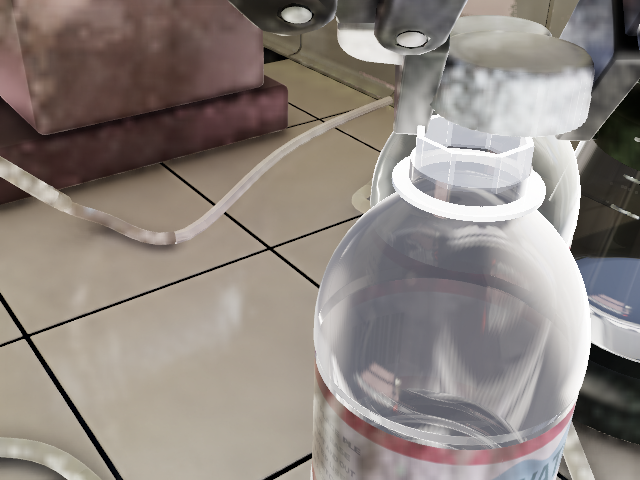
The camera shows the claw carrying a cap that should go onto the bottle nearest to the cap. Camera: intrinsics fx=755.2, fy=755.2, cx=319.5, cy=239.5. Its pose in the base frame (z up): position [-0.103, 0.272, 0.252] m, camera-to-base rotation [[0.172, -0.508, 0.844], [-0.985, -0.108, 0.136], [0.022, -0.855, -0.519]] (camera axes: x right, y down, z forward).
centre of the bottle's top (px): [474, 132]
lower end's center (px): [506, 107]
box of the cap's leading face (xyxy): [429, 82, 586, 138]
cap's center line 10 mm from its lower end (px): [514, 57]
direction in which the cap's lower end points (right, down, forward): [-0.02, 0.86, 0.51]
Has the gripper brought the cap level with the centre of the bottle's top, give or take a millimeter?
no
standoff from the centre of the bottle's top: 6.9 mm
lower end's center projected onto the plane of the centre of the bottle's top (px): [501, 140]
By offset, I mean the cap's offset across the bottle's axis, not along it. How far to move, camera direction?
2.8 mm away from the camera.
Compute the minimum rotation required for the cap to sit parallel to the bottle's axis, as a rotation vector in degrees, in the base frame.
[0, 0, 0]
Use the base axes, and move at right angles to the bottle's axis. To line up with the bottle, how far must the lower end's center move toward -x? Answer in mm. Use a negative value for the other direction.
-3.2
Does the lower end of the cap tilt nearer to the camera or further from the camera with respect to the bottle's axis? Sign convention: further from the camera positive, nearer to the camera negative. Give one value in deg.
0
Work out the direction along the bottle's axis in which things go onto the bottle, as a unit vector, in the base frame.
[0.00, 0.00, -1.00]
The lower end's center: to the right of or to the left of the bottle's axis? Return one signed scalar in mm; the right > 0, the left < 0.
5.5
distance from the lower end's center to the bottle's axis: 6.2 mm
